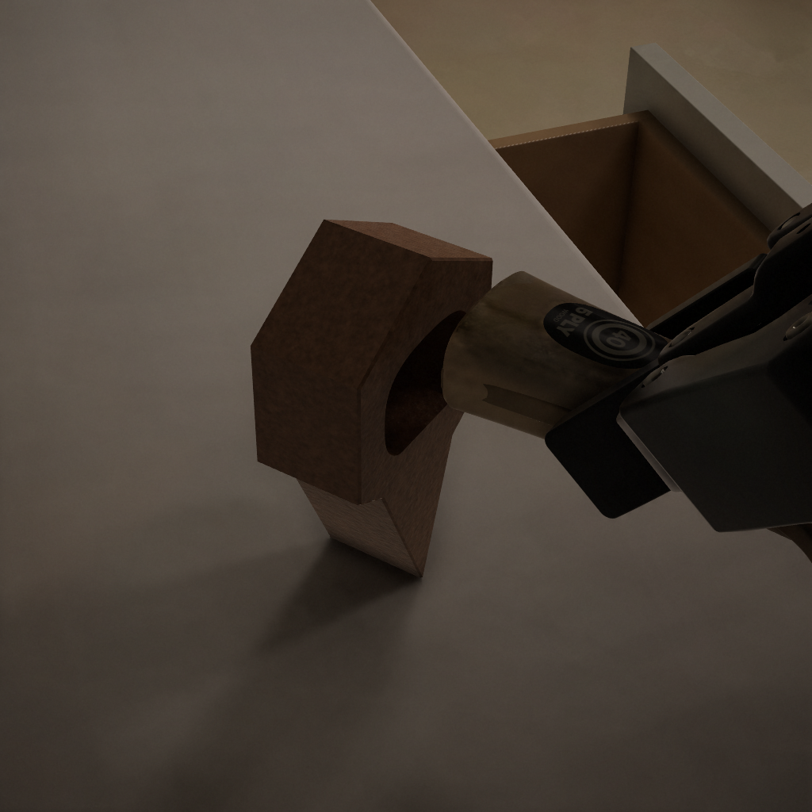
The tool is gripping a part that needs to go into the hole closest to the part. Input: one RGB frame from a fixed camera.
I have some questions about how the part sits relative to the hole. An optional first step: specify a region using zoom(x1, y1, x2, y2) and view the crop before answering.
zoom(270, 160, 740, 630)
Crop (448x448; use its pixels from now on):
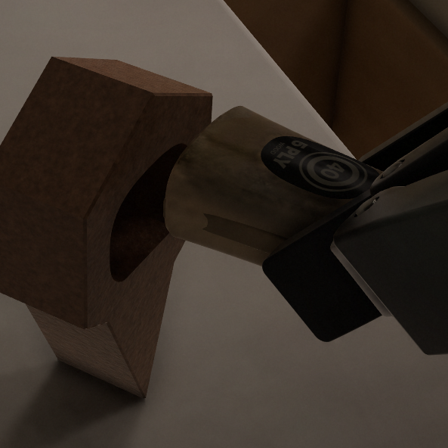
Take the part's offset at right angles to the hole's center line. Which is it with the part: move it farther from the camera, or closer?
Move it farther from the camera, 1.6 mm.
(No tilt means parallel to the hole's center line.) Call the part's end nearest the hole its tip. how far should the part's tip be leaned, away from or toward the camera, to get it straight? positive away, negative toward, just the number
-3°
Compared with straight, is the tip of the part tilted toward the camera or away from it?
The tip is tilted 3° away from the camera.
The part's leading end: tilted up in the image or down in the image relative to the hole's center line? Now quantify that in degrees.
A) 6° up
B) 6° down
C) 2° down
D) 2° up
D
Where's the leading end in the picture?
(202, 166)
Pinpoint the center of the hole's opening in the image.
(151, 209)
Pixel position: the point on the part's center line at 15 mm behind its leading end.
(260, 190)
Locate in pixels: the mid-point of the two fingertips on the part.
(340, 249)
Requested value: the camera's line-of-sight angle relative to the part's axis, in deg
65
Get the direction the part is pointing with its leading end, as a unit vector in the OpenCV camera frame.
[-0.81, -0.37, 0.44]
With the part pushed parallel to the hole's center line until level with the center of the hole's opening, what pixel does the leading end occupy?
(169, 153)
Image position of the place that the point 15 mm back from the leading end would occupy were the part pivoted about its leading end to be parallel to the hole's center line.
(262, 188)
